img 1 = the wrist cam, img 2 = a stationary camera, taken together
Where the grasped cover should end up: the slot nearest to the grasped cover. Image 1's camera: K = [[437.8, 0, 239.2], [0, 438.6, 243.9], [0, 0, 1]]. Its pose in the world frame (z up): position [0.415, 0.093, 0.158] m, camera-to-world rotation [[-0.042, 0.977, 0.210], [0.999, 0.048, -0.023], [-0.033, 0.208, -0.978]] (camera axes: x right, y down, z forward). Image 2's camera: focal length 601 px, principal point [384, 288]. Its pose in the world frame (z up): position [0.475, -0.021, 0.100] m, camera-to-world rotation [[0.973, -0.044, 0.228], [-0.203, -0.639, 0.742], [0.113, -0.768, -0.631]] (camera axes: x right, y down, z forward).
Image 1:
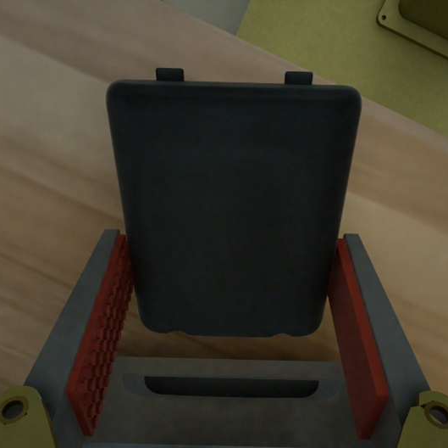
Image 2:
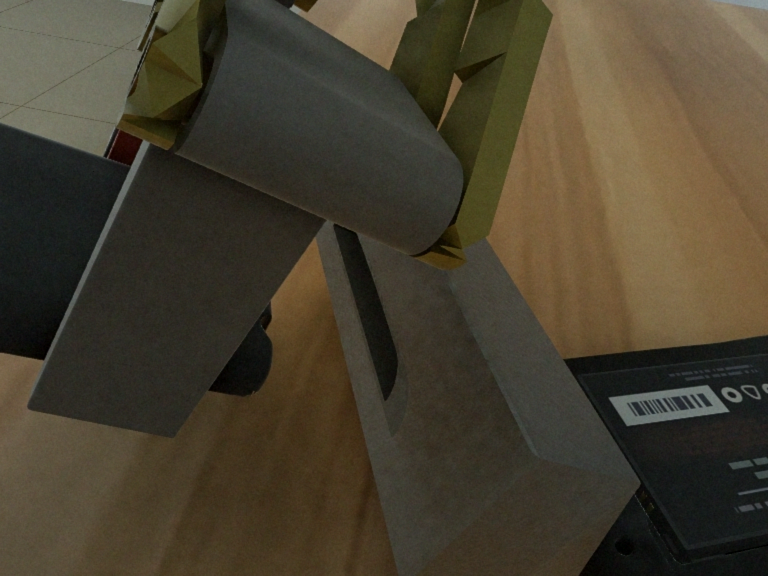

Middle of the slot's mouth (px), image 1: [231, 387]
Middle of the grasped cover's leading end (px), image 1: [230, 333]
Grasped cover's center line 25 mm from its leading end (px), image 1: [231, 280]
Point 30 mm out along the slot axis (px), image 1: [232, 336]
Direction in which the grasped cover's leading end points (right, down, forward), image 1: [-0.02, 0.82, 0.58]
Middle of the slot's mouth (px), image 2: [362, 286]
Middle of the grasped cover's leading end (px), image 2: [267, 285]
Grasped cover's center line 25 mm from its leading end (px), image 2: [155, 254]
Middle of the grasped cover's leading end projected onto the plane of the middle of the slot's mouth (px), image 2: [347, 312]
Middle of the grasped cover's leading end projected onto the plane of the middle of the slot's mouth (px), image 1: [229, 369]

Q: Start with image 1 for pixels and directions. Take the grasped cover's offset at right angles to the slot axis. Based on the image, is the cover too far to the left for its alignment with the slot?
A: Yes

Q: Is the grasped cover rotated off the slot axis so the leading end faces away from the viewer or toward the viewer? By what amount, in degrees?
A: Toward, 4 degrees

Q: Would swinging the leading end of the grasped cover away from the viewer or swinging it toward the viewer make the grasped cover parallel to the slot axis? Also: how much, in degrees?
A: Away, 4 degrees

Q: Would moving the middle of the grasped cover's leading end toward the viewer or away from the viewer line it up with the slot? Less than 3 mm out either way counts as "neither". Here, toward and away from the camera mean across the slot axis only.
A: Toward

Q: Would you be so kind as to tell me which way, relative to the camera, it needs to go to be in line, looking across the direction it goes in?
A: Toward the camera

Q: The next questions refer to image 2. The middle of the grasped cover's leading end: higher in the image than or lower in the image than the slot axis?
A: Lower
